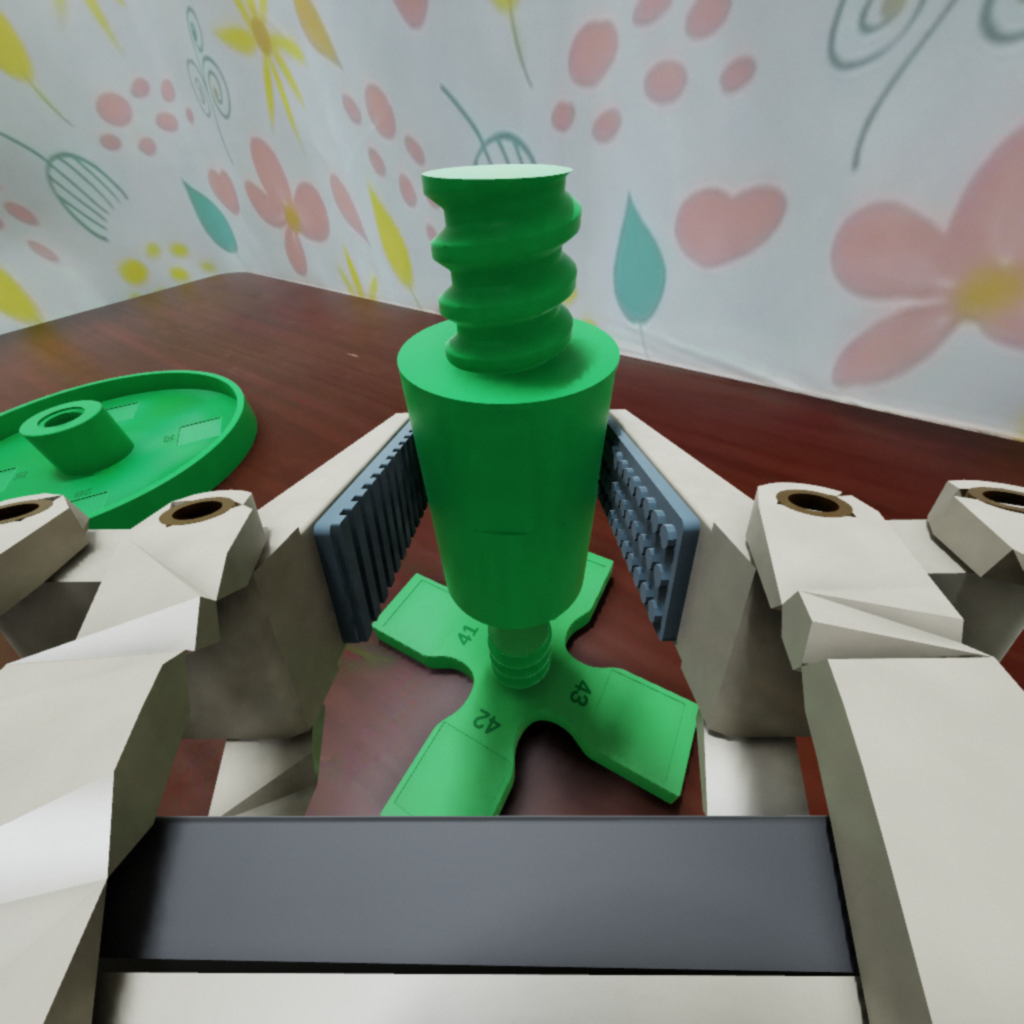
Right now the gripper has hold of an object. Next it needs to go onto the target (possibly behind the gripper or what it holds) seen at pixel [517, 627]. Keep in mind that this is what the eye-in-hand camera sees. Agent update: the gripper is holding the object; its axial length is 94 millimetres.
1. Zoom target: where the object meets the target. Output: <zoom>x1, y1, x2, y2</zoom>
<zoom>310, 310, 750, 750</zoom>
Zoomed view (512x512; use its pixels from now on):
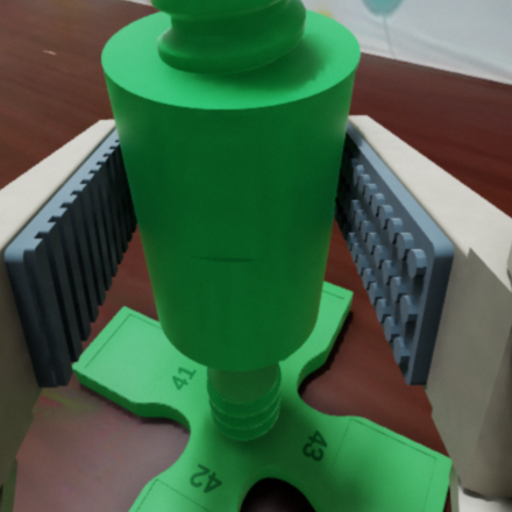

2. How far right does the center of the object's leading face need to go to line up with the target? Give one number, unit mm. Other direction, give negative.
-0.2

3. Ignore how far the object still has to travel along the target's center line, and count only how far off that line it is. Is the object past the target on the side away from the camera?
Yes

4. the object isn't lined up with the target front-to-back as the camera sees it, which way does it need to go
forward, toward the camera
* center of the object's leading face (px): (238, 299)
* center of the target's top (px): (241, 369)
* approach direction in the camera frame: [0.04, 0.71, 0.70]
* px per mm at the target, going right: 3.3
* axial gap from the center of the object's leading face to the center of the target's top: 32.2 mm
